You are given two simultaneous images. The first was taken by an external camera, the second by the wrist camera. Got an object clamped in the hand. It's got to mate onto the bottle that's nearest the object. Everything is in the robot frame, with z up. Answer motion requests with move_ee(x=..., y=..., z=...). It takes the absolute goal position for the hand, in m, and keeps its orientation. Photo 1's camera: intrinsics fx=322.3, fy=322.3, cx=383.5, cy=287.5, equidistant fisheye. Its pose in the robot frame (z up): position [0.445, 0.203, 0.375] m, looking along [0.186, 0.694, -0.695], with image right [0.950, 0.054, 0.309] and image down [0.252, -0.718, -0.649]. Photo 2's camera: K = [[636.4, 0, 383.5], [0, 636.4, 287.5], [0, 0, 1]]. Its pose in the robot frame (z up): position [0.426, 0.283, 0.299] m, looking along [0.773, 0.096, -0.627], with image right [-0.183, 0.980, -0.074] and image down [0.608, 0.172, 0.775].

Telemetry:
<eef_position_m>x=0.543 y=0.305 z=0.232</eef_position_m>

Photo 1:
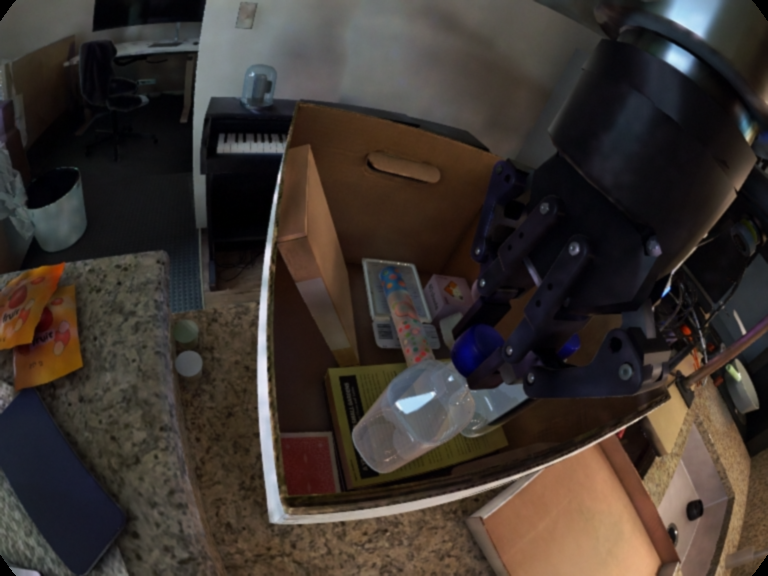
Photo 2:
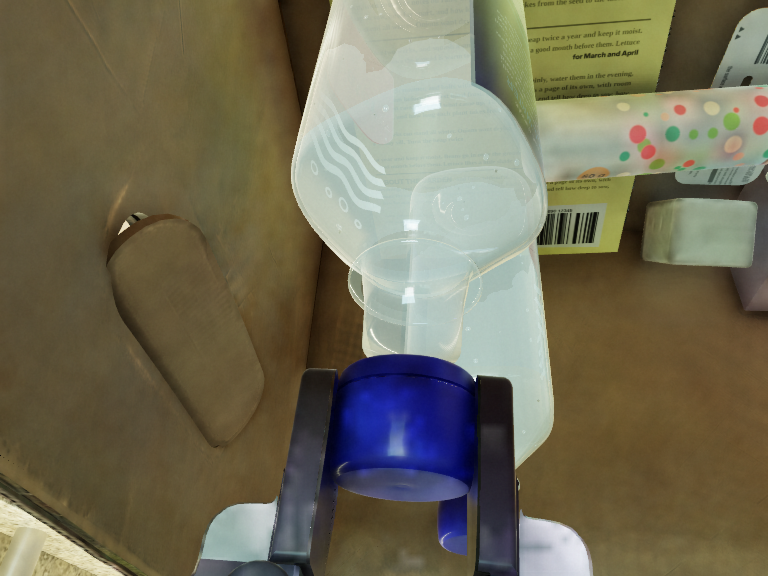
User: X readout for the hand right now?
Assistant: 0.543
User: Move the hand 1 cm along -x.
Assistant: move_ee(x=0.533, y=0.305, z=0.232)
